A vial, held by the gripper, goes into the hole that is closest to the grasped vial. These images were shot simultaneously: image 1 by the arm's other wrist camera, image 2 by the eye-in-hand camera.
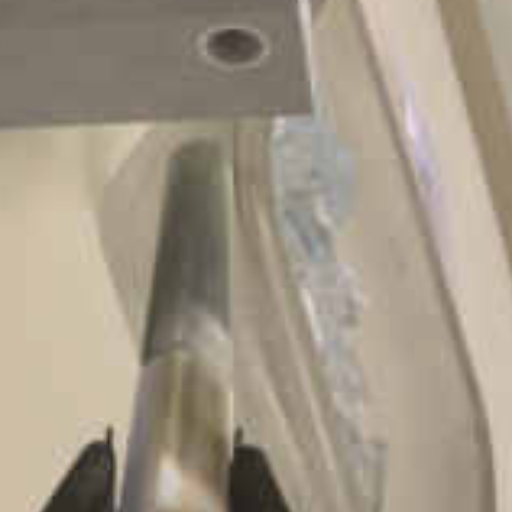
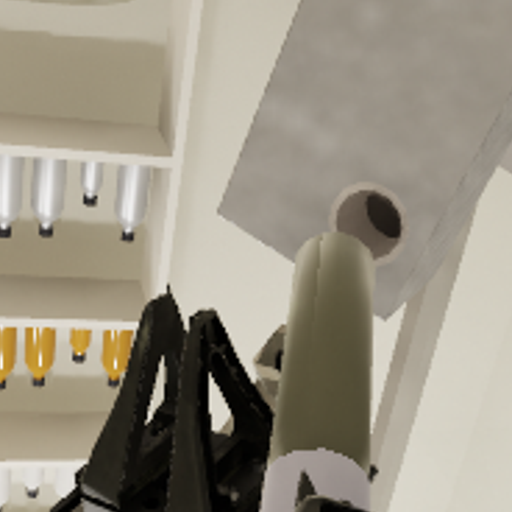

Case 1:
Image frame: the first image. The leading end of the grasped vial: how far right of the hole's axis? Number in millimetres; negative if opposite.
-6.6

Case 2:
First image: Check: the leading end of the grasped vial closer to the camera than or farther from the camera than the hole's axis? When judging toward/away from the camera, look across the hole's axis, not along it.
closer

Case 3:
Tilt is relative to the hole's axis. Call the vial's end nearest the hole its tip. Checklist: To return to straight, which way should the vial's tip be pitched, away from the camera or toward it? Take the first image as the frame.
The tip should be pitched 26° toward the camera.
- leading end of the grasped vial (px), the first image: (200, 165)
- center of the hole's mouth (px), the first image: (234, 47)
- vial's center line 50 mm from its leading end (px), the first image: (186, 356)
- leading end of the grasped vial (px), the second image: (334, 263)
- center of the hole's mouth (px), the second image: (368, 225)
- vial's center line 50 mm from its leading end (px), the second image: (319, 456)
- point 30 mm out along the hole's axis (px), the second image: (309, 264)
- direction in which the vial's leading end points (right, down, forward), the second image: [0.12, -0.64, 0.76]
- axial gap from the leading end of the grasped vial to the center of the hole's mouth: 35.5 mm
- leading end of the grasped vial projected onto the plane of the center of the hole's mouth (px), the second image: (401, 216)
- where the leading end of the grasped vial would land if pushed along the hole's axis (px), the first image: (209, 35)
